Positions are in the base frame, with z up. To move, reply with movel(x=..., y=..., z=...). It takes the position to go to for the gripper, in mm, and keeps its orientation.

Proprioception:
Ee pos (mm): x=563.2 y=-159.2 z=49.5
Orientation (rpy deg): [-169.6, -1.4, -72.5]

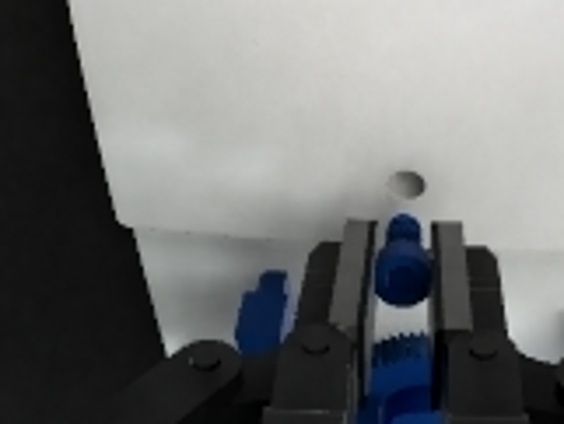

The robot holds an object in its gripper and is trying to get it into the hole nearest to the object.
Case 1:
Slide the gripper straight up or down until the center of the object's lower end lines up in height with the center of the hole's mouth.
movel(x=563.2, y=-159.2, z=43.4)
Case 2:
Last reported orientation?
[-169.6, -1.4, -72.5]
